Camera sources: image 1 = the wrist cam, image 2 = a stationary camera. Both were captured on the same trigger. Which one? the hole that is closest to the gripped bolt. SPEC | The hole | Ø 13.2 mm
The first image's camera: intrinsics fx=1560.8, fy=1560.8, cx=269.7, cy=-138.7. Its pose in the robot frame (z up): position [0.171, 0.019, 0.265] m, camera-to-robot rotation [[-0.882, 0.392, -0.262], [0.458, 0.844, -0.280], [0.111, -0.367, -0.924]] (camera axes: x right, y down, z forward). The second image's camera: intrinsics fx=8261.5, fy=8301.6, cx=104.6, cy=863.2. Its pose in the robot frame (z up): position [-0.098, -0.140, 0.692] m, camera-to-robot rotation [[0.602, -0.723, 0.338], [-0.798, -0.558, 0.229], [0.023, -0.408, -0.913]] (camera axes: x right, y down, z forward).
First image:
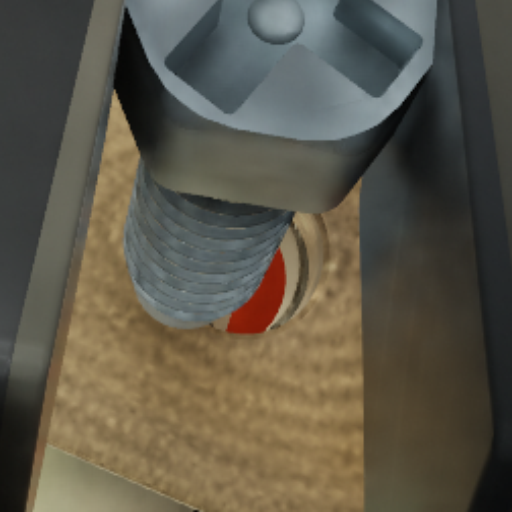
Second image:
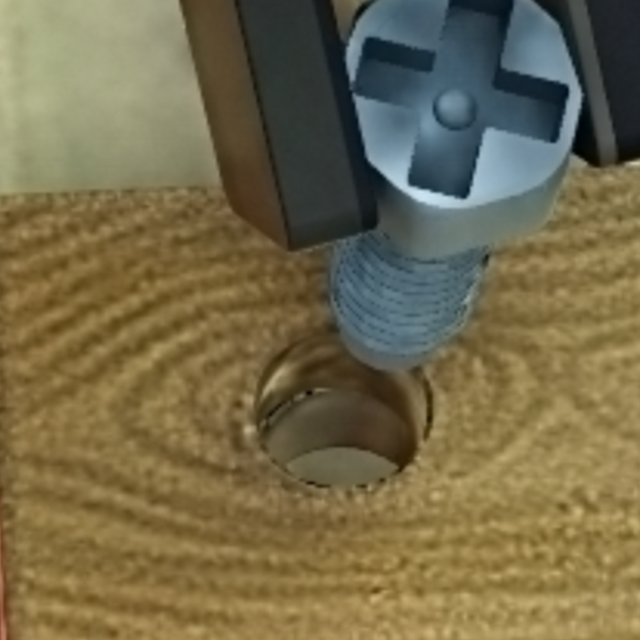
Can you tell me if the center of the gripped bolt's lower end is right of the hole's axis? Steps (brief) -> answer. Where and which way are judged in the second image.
Bottom at [391, 321], hole at [340, 406]
Gap along the axis ≈ 4.6 mm
Pushed straight in, it lands at [387, 349]
Its miss has a component of 40.6 px right
Scale that way ≈ 13.11 px/mm
Offset = 40.6 / 13.11 = 3.1 mm
=> Yes
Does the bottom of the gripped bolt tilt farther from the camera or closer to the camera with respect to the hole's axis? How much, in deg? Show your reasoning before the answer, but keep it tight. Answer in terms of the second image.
If it were straight, the gripped bolt would be seen about 28° from end-on
It's seen about 19° from end-on
Its top leans 28 - 19 = 9° closer to the camera, so its bottom points farther from the camera
=> Farther, 9°
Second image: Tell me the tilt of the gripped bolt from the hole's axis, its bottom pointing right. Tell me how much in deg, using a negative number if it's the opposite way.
-3
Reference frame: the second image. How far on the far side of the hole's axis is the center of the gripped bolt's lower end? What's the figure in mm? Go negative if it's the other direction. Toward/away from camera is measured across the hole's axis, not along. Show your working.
Bottom at [391, 321], hole at [340, 406]
Gap along the axis ≈ 4.6 mm
Pushed straight in, it lands at [387, 349]
Its miss has a component of 61.3 px farther from the camera
Scale that way ≈ 11.69 px/mm
Offset = 61.3 / 11.69 = 5.2 mm
=> 5.2
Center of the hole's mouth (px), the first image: [246, 251]
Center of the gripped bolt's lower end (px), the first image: [184, 278]
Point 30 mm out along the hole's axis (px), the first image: [290, 189]
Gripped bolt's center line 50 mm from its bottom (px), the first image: [281, 3]
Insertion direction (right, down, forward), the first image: [-0.11, 0.37, 0.92]
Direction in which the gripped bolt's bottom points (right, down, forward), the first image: [-0.15, 0.52, 0.84]
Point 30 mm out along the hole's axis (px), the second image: [360, 216]
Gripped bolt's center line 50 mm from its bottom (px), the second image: [457, 100]
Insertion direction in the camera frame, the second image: [-0.02, 0.41, 0.91]
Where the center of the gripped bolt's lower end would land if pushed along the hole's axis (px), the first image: [181, 285]
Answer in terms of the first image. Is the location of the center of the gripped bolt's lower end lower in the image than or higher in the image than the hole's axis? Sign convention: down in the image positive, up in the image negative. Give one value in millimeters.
2.8
